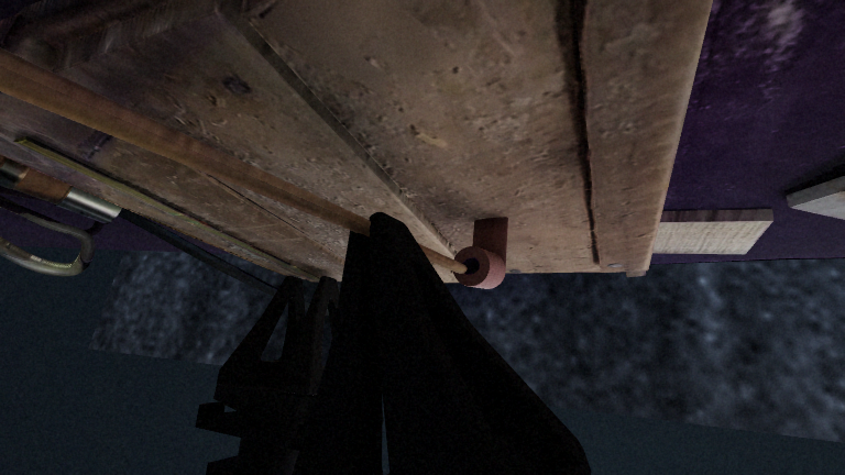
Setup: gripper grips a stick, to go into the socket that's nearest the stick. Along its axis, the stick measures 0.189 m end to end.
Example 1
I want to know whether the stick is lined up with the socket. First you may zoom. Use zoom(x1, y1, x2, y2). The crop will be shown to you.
zoom(390, 200, 510, 320)
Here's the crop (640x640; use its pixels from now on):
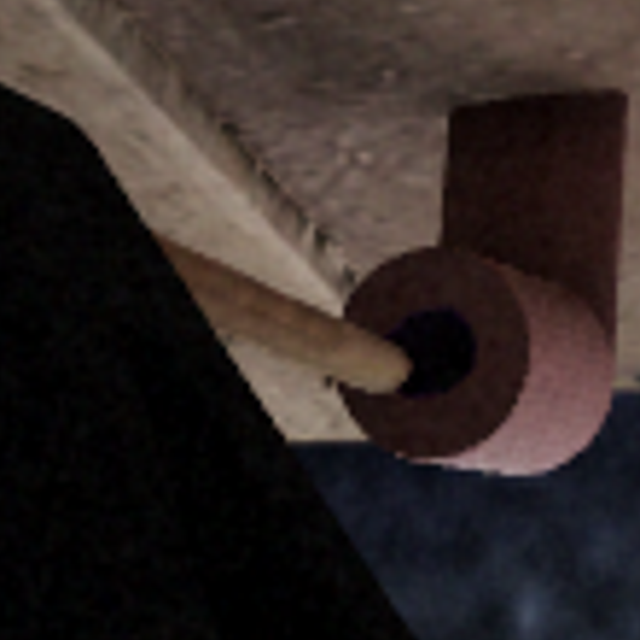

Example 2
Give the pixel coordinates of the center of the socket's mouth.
(428, 352)

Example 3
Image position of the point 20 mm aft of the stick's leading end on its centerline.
(279, 323)

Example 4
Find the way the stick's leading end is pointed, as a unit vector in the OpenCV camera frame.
[0.43, 0.22, 0.87]

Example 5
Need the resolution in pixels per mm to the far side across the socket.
12.2

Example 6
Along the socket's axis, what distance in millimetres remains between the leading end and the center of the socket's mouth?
6 mm

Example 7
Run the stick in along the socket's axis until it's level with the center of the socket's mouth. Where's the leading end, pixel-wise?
(414, 376)

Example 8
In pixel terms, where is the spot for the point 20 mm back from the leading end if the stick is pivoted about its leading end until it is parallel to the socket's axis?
(268, 343)

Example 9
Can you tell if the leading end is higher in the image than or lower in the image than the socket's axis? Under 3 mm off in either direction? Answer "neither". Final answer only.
neither

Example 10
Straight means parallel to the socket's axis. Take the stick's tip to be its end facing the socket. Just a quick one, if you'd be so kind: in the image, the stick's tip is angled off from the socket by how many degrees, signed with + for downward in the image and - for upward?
+4°

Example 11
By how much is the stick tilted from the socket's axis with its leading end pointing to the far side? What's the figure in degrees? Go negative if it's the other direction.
1

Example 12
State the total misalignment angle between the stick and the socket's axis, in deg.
4 deg
